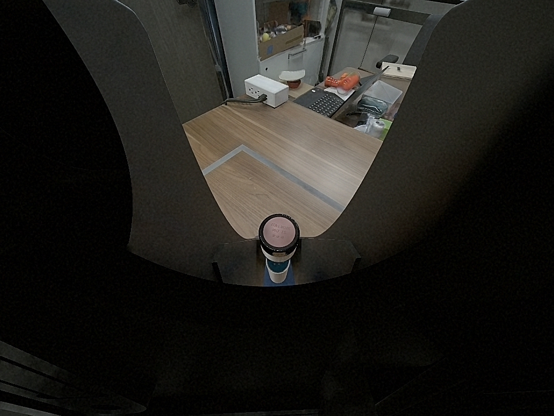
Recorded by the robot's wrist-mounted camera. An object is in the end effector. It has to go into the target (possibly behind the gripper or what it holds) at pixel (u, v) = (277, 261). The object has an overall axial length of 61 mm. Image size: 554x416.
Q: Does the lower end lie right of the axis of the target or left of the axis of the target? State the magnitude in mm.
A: 0.1 mm right

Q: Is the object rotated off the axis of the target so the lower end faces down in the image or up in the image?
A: up

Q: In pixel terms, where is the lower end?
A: [277, 261]

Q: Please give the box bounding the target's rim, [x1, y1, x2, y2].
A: [266, 250, 289, 272]

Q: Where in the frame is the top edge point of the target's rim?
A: [277, 249]

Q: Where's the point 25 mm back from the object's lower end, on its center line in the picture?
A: [278, 252]

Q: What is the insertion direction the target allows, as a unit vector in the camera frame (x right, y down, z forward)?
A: [0.01, 0.52, 0.85]

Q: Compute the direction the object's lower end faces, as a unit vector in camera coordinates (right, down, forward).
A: [0.00, 0.50, 0.87]

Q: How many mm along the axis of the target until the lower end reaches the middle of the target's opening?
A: Hard to tell when looking along the axis: probably 0 to 8 mm. A side view would settle it.

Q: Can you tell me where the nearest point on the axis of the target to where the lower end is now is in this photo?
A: [277, 259]

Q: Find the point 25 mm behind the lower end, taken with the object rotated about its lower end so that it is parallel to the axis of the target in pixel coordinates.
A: [277, 251]

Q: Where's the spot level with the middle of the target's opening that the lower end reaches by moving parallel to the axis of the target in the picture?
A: [277, 263]
